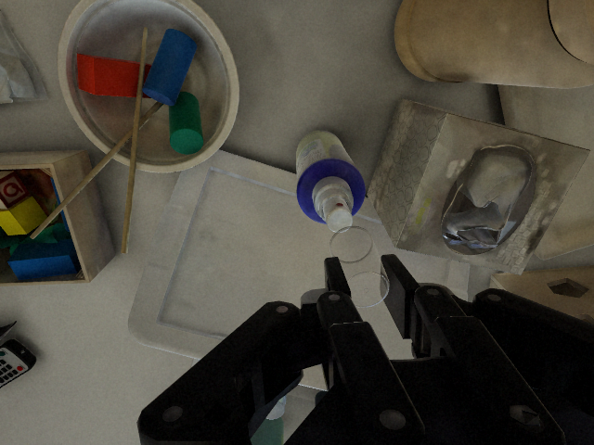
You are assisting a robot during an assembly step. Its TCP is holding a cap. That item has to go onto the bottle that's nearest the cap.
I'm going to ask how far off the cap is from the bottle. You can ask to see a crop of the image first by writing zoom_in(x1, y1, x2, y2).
zoom_in(280, 180, 420, 320)
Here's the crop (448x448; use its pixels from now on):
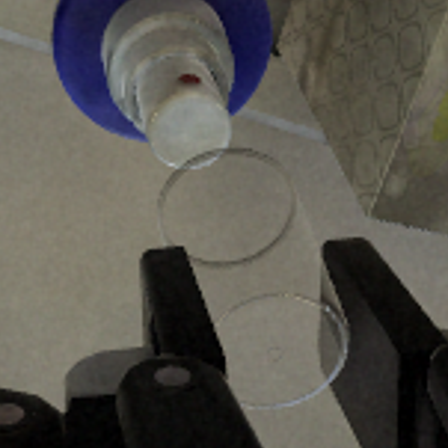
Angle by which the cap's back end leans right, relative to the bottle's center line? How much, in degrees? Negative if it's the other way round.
0
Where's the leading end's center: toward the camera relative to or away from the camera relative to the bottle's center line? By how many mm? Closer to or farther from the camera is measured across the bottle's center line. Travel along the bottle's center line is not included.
Away, 2.0 mm
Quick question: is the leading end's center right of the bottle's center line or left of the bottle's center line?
Right
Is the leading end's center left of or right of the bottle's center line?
Right
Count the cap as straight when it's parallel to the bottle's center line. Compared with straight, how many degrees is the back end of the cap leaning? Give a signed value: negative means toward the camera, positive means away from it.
+6°
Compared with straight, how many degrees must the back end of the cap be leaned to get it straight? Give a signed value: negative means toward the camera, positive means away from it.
-6°
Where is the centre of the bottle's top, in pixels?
[189, 132]
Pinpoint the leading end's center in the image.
[226, 208]
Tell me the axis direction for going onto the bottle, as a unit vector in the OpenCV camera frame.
[0.00, -0.39, 0.92]
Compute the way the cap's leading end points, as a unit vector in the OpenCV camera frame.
[-0.04, -0.48, 0.88]
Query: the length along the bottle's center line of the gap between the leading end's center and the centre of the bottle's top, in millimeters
29.6 mm
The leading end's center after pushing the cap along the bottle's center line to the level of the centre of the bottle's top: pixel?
[204, 138]
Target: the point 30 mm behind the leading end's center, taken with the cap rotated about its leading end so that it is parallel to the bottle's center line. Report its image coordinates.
[257, 304]
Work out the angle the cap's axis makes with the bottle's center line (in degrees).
6 deg
